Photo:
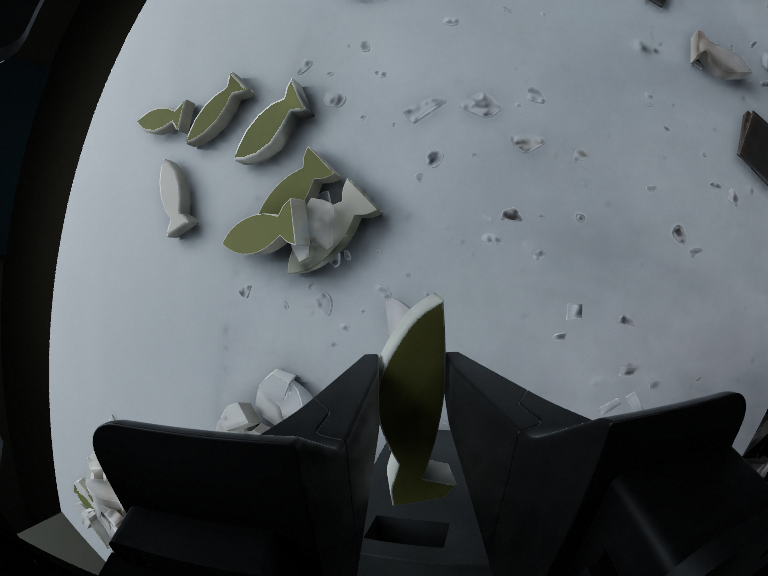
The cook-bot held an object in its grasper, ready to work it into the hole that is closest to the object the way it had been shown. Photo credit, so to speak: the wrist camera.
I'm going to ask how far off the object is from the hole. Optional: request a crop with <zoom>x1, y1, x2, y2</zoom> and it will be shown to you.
<zoom>110, 146, 540, 576</zoom>
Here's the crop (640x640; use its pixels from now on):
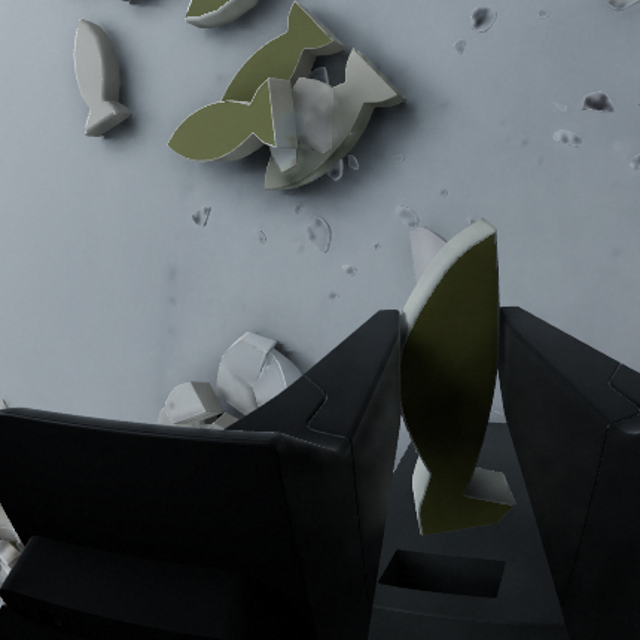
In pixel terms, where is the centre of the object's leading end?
[455, 515]
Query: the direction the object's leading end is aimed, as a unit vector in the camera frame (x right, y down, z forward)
[0.01, 1.00, 0.08]
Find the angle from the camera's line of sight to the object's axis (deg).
54.6
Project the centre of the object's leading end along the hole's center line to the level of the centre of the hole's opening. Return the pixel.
[452, 565]
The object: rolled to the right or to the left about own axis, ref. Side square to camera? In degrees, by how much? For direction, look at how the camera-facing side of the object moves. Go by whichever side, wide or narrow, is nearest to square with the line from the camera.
13.9° right
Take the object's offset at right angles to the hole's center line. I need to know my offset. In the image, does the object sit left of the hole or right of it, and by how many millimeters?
Right of it, 2 mm
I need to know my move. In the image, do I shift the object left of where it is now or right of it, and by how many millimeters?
Left of it, 2 mm
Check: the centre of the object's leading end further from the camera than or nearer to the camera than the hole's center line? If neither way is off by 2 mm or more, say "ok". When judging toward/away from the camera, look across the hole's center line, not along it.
further
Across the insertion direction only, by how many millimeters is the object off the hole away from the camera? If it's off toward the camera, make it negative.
+3 mm
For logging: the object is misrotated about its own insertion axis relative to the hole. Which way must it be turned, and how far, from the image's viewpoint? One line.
clockwise 21.9 degrees
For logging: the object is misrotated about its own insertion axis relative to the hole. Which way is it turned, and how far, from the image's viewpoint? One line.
counterclockwise 21.9 degrees
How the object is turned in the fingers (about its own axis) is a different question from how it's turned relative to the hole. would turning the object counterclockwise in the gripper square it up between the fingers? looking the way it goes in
no
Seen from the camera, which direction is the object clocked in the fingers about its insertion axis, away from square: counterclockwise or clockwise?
counterclockwise
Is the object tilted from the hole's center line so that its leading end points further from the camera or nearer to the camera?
further
